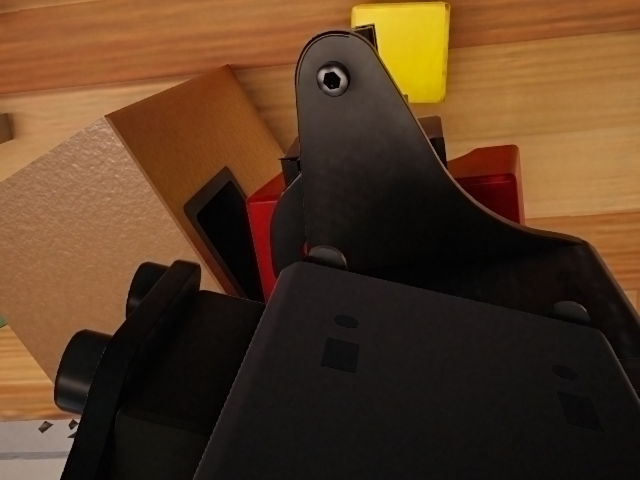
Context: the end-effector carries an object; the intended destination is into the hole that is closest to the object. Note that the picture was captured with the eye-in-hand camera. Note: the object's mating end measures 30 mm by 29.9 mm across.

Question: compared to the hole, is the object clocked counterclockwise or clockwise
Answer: clockwise

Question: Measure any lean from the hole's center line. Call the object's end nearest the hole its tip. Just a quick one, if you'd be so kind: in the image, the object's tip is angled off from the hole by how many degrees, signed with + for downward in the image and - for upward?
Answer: -23°

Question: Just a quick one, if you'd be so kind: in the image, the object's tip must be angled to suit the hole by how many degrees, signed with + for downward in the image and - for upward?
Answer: +23°

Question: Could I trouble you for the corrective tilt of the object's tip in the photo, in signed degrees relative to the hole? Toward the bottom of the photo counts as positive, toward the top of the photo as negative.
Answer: +23°

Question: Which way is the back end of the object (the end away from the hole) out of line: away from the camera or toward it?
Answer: Toward it

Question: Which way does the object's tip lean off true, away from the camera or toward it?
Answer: Away
